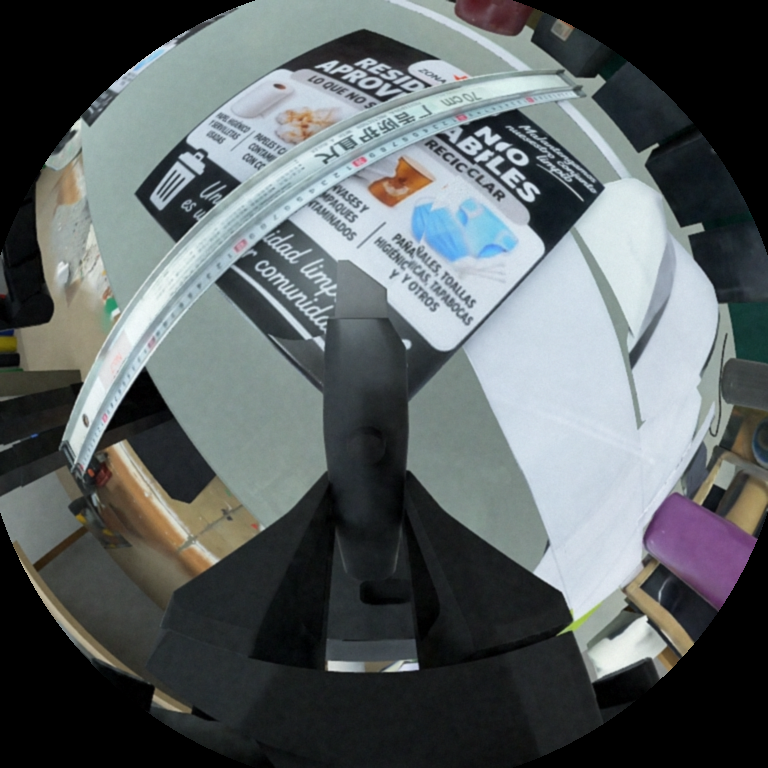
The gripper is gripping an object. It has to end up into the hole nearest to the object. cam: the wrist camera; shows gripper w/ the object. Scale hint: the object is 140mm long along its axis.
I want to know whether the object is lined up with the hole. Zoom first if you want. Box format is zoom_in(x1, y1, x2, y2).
zoom_in(240, 350, 530, 640)
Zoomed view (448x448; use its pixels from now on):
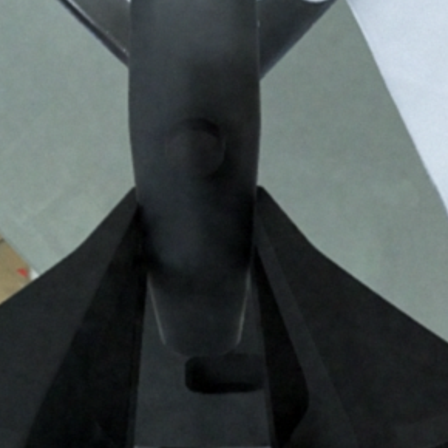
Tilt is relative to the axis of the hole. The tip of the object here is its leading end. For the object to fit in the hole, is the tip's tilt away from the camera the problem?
Yes
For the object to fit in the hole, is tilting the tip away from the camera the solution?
No
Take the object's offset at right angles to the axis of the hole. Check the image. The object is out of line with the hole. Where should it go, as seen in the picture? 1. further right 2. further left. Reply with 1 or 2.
1
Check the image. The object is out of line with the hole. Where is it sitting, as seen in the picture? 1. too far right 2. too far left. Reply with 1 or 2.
2
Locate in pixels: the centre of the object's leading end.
[201, 344]
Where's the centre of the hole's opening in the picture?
[226, 373]
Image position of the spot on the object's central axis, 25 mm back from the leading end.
[199, 304]
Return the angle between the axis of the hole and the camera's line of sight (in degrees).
39.7°
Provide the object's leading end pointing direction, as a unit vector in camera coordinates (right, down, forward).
[-0.02, 0.93, 0.36]
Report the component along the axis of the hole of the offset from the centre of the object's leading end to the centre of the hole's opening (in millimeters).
16 mm
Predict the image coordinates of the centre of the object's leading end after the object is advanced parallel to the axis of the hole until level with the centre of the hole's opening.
[202, 372]
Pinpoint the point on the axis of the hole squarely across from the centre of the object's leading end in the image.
[227, 344]
